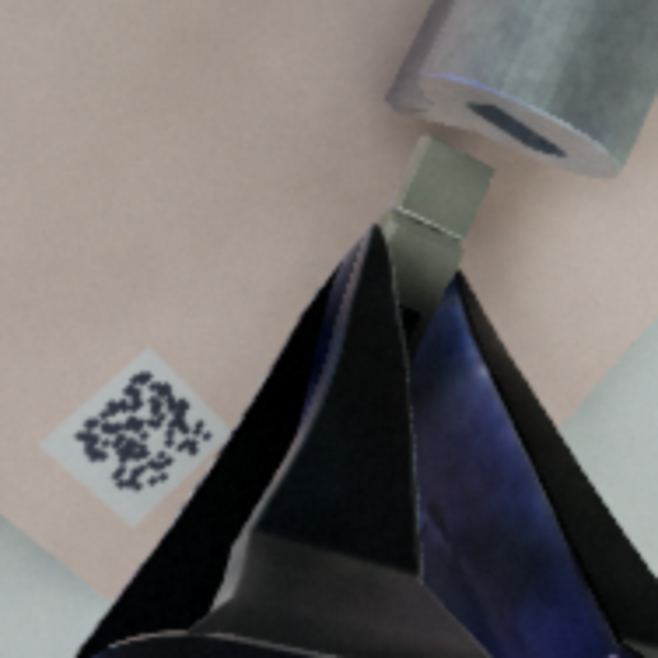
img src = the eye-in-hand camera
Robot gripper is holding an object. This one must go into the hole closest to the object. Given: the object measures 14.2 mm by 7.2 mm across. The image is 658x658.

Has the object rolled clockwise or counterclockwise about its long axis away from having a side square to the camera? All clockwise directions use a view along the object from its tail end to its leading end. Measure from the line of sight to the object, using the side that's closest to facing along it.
Clockwise
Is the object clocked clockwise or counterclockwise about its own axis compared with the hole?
Counterclockwise
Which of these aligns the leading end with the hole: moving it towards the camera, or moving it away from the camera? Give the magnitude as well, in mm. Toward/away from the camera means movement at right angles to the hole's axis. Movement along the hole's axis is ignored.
Unclear from this view: somewhere between 7.0 mm towards and 4.0 mm away. A closer look or another angle would help.
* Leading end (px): (458, 152)
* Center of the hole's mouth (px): (516, 130)
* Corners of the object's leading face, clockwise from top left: (420, 134), (430, 134), (497, 169), (485, 169)
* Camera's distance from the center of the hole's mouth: 13.4 cm
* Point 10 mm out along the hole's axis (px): (488, 189)
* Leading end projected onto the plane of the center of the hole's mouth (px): (478, 111)
